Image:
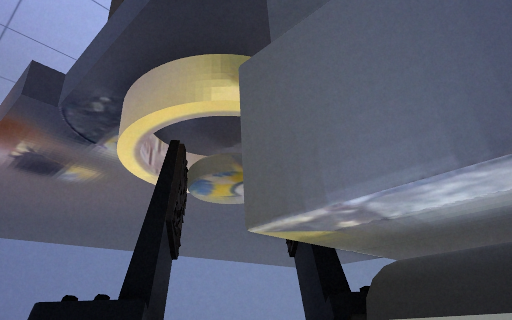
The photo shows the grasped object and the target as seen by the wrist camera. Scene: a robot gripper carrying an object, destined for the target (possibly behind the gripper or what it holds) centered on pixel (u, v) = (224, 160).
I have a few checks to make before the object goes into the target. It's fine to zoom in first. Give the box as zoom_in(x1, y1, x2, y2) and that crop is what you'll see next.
zoom_in(40, 20, 340, 320)
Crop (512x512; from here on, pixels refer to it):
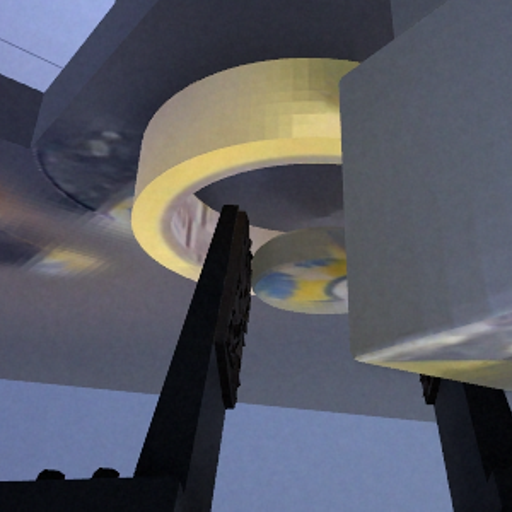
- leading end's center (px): (329, 256)
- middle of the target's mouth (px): (315, 240)
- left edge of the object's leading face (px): (255, 257)
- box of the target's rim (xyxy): [172, 163, 452, 288]
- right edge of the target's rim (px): (451, 237)
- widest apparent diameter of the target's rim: 281 px
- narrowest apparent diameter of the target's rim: 125 px
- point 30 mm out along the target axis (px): (317, 339)
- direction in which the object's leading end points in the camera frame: [-0.04, -0.90, 0.43]
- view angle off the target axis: 64°
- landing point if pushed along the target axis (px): (328, 241)
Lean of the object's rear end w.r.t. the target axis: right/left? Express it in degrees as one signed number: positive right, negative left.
-1
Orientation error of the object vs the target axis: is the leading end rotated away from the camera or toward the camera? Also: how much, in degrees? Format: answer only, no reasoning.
toward, 1°
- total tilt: 1°
